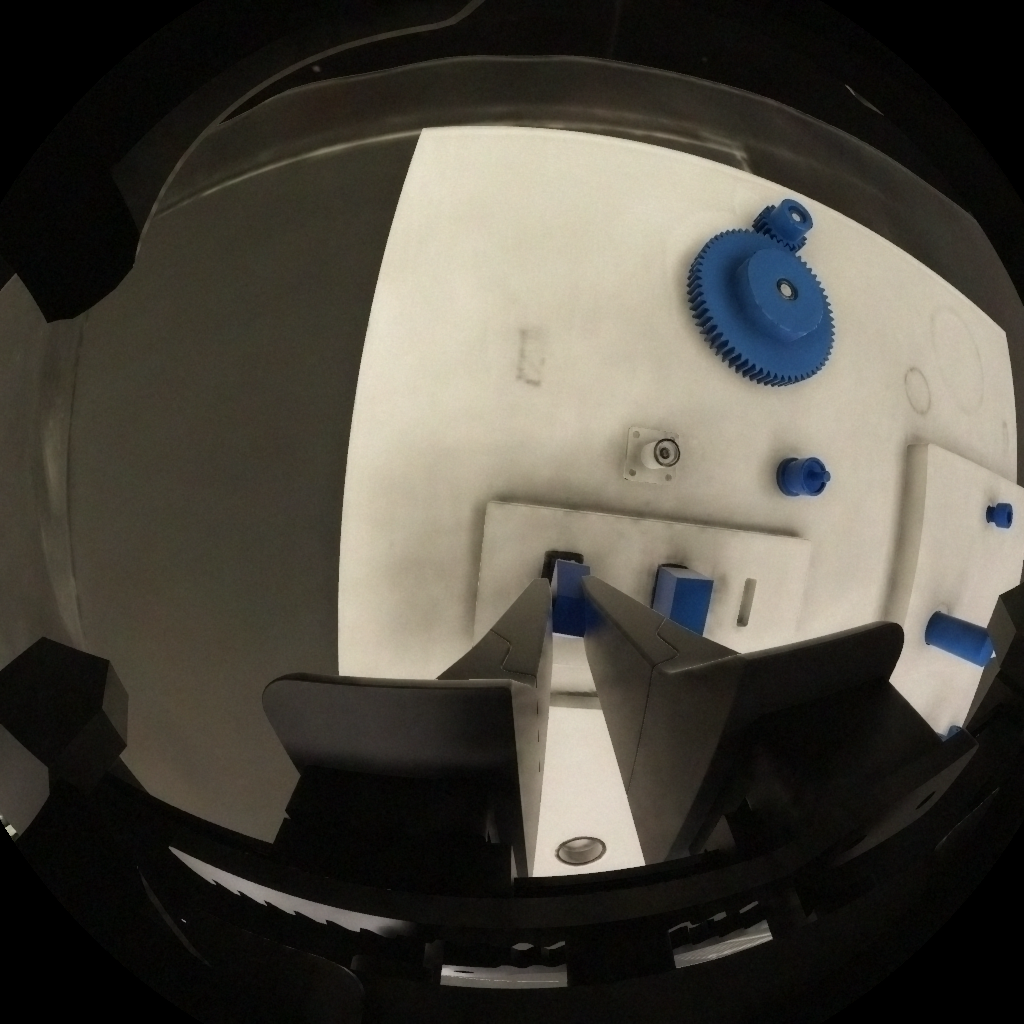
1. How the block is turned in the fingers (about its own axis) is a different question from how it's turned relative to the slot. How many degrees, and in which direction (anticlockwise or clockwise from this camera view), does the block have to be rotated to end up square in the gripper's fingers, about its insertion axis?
14°, anticlockwise
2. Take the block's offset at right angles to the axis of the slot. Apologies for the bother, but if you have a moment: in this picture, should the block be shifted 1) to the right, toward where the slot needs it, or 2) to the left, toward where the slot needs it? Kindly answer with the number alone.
2
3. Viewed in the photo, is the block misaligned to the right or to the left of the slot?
Right
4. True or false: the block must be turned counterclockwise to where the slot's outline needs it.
True
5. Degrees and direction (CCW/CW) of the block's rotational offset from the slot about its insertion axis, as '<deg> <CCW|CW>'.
5 CW
